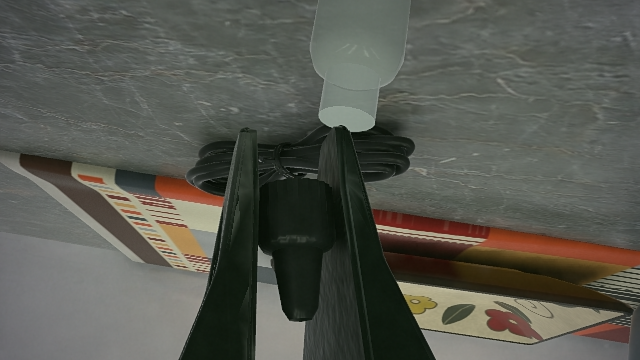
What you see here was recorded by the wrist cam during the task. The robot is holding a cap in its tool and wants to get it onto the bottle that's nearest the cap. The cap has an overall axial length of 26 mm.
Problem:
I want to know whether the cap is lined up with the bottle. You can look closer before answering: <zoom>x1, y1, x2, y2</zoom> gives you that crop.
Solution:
<zoom>170, 40, 490, 360</zoom>
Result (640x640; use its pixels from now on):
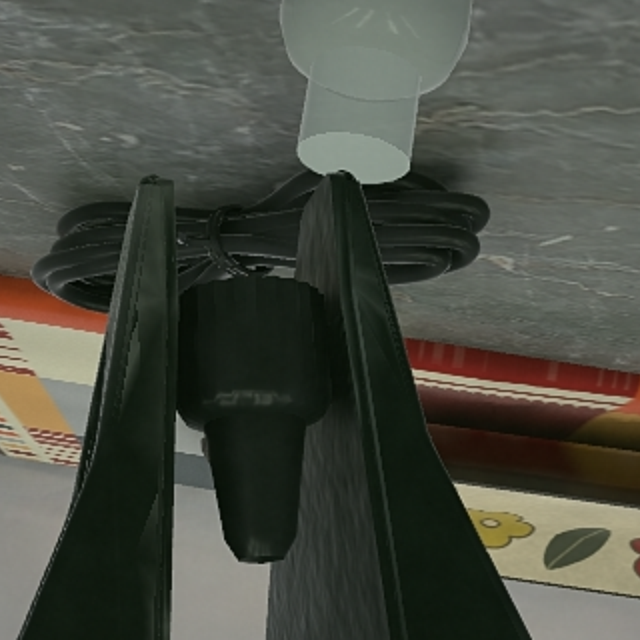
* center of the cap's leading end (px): [248, 302]
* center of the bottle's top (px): [353, 159]
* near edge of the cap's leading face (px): [249, 274]
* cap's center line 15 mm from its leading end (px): [256, 448]
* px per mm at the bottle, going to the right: 9.8
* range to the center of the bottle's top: 12.5 cm
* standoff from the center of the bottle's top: 16 mm
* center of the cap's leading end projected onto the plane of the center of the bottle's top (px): [273, 160]
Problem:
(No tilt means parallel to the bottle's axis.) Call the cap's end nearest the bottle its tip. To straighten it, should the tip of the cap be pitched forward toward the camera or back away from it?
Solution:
The tip should be pitched forward toward the camera.
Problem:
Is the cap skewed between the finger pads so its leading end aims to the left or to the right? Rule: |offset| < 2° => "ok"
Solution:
ok
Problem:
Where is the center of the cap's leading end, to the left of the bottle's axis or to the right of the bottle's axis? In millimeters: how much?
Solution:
left, 8 mm
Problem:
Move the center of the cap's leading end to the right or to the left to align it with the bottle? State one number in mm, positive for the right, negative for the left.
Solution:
8
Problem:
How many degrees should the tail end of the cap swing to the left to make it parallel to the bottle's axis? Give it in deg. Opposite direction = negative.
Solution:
12
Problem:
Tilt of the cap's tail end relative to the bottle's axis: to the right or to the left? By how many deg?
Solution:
right, 12°
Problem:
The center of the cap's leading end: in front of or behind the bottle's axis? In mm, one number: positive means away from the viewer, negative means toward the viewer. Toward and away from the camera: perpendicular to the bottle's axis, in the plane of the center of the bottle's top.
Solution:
3
